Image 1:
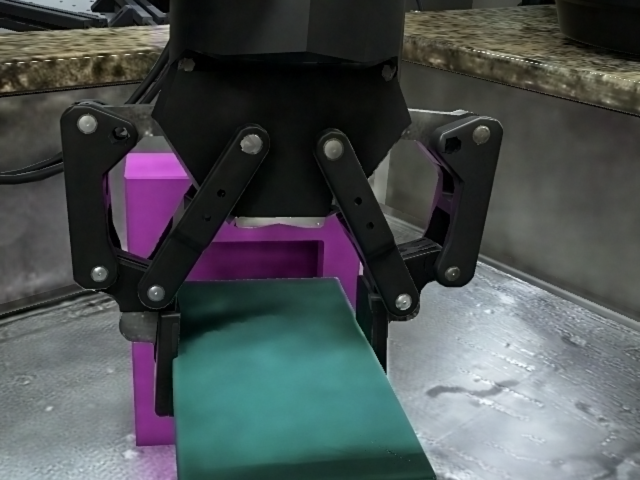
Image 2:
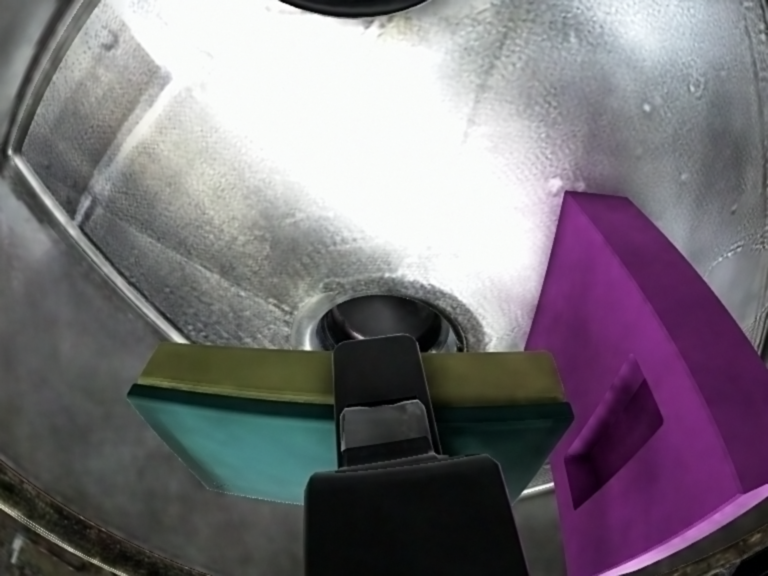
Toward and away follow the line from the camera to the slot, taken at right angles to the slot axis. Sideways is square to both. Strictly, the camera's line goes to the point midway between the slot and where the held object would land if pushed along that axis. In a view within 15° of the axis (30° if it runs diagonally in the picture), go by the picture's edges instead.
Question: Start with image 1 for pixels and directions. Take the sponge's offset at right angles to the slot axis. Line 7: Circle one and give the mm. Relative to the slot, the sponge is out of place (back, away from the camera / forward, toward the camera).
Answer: Back, away from the camera, 5.2 mm
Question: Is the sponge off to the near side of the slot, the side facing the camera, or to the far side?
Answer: far
